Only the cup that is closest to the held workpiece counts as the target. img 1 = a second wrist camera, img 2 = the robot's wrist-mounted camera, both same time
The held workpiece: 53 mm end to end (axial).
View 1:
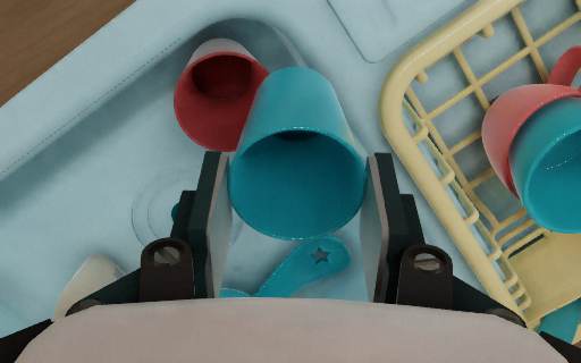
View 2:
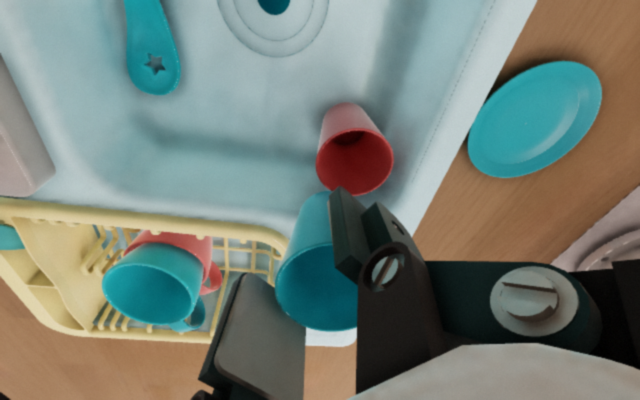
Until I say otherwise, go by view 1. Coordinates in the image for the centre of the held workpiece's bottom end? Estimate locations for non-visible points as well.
[295, 105]
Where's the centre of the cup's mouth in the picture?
[226, 104]
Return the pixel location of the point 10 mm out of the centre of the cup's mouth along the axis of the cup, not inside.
[227, 112]
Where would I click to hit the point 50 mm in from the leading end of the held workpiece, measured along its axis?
[296, 181]
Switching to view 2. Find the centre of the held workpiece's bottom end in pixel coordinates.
[328, 217]
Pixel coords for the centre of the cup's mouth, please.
[354, 165]
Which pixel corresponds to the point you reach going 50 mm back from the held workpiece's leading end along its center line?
[332, 284]
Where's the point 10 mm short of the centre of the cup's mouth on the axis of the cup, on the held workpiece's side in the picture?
[356, 175]
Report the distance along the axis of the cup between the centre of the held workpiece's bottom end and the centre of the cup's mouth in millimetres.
18 mm
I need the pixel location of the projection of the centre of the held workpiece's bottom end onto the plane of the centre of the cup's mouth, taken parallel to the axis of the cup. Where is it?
[327, 196]
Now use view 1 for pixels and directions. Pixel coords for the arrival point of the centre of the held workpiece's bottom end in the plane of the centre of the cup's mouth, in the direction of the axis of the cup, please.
[288, 91]
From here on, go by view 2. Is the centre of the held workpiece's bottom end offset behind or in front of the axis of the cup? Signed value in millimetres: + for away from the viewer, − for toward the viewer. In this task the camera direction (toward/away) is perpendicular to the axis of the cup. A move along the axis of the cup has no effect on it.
18
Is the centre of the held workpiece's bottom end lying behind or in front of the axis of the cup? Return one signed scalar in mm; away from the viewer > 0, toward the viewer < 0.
18
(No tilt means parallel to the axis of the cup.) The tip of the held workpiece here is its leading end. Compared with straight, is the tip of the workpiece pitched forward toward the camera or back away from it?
The tip is pitched back away from the camera.
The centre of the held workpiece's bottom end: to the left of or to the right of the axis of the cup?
left
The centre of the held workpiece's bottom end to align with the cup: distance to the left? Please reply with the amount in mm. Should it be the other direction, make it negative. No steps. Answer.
-18
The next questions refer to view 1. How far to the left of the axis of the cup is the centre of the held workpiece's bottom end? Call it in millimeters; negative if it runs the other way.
-25
